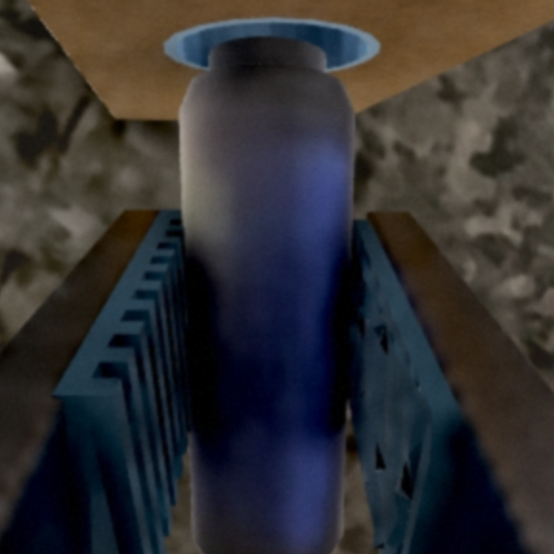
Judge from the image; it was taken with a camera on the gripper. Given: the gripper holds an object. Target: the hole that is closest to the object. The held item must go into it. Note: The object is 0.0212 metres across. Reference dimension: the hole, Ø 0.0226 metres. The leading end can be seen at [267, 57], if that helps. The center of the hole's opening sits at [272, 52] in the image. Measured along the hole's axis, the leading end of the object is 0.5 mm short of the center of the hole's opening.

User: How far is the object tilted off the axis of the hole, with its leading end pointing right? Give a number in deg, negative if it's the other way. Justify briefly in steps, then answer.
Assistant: Leading end at [267, 57]
50 mm back along its center line: [268, 451]
If it were straight, that would be at [274, 440]
The difference has a component of 6.1 px left
At about 7.08 px/mm, that's 6.1 / 7.08 = 0.9 mm
Its rear end leans asin(0.9 / 50) = 1° that way, so its leading end points right
Answer: 1

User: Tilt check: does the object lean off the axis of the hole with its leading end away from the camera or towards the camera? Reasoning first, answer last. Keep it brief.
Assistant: If it were straight, the object would be seen about 77° from end-on
It's seen about 73° from end-on
Its rear end leans 77 - 73 = 4° towards the camera, so its leading end points away from the camera
Answer: away
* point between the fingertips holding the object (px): [268, 293]
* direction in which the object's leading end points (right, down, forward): [0.01, -0.98, -0.20]
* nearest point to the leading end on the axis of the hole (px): [272, 57]
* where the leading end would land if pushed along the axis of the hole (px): [267, 52]
